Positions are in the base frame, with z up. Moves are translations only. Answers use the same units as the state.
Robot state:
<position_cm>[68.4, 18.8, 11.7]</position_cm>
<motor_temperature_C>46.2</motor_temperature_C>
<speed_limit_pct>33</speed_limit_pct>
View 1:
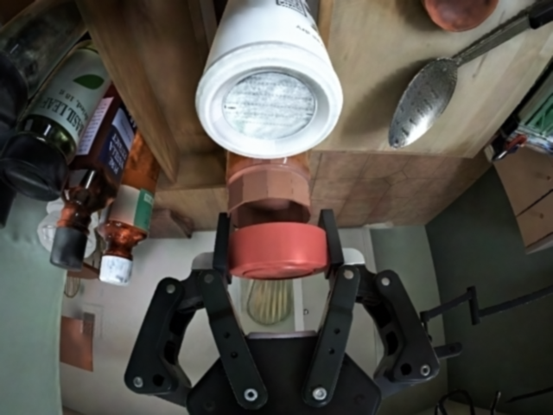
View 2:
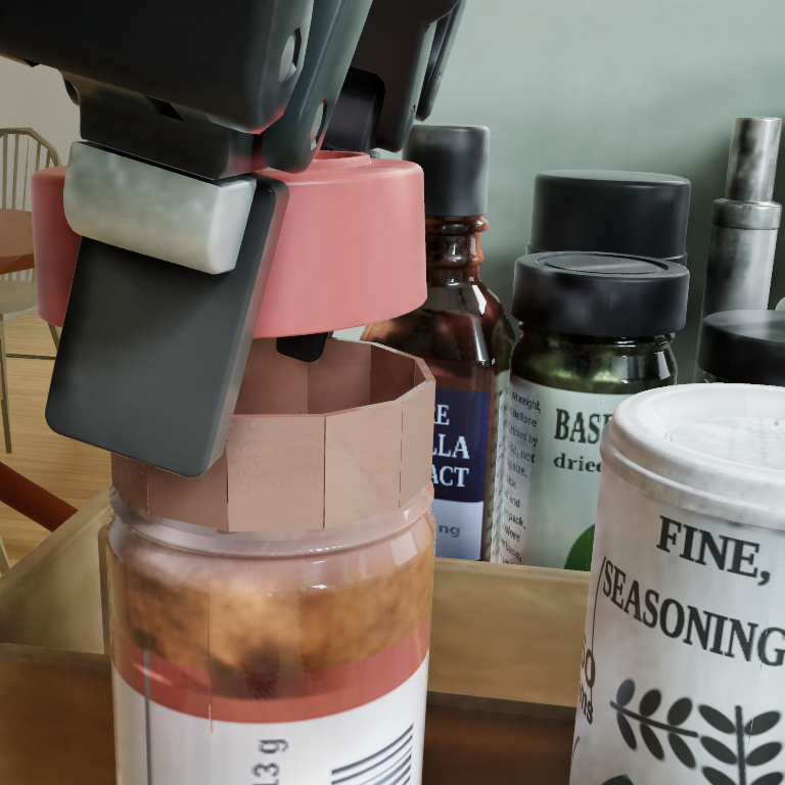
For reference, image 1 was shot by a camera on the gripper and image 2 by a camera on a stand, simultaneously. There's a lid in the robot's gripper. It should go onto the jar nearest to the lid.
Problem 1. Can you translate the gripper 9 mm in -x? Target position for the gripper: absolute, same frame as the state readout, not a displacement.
[67.5, 18.8, 11.7]
